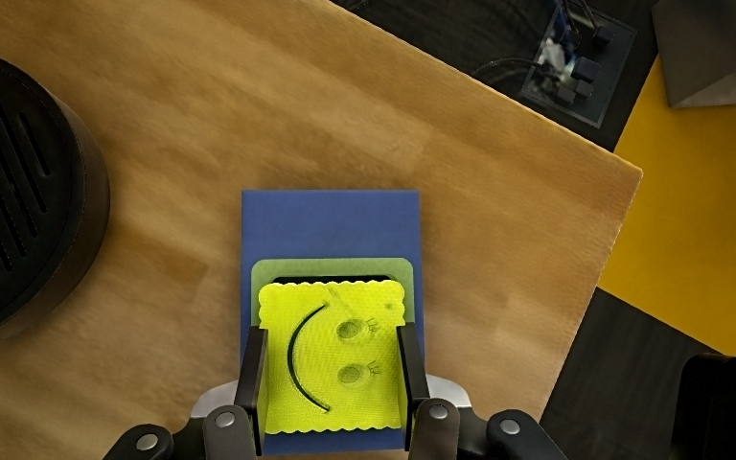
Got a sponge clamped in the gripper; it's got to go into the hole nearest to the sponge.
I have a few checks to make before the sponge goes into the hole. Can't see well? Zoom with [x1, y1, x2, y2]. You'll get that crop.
[200, 160, 500, 460]
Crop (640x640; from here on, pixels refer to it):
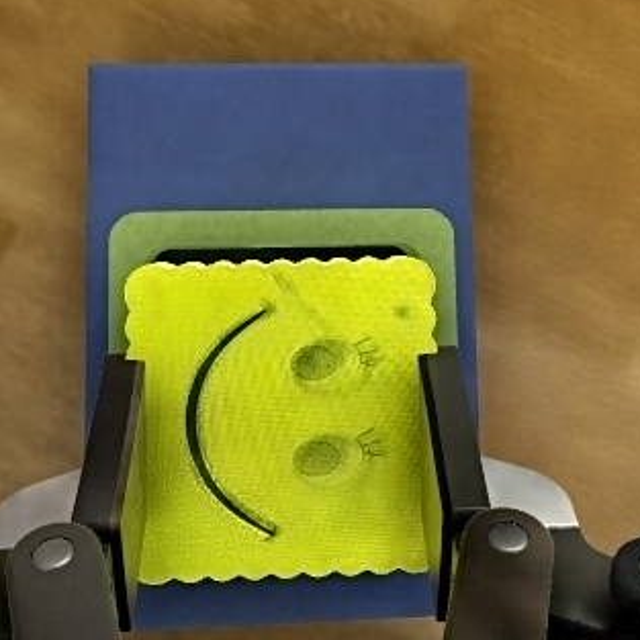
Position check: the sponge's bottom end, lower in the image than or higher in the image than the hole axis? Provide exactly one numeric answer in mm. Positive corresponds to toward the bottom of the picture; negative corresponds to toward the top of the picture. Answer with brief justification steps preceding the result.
Leading end at (284, 398), hole at (285, 385)
Gap along the axis ≈ 3.3 mm
Pushed straight in, it lands at (283, 397)
Its miss has a component of 12.2 px toward the bottom of the picture
Scale that way ≈ 5.58 px/mm
Offset = 12.2 / 5.58 = 2.2 mm
Final answer: 2.2
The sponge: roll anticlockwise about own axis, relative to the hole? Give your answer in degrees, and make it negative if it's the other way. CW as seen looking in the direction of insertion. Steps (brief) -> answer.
Across its leading end, its midline runs from (142, 404) to (424, 393)
Matched to the hole, that would run from (142, 402) to (424, 395)
So it's rolled about 1° anticlockwise
Final answer: 1
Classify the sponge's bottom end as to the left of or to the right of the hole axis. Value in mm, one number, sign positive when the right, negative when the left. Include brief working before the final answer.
Leading end at (284, 398), hole at (285, 385)
Gap along the axis ≈ 3.3 mm
Pushed straight in, it lands at (283, 397)
Its miss has a component of 2.0 px to the left
Scale that way ≈ 5.48 px/mm
Offset = 2.0 / 5.48 = 0.4 mm
Final answer: -0.4
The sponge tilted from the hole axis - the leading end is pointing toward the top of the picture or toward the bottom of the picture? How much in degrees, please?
Up, 4 degrees
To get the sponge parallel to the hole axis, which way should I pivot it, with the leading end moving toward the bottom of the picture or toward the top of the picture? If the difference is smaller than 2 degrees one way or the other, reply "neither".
Down
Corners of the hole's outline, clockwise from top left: (143, 246), (421, 241), (429, 525), (142, 537)
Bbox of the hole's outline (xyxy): [142, 241, 429, 537]
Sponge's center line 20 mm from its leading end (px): (283, 417)
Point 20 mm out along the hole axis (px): (290, 394)
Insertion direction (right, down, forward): [-0.10, 0.13, 0.99]
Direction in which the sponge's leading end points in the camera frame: [-0.06, 0.07, 1.00]
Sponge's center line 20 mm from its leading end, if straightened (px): (288, 409)
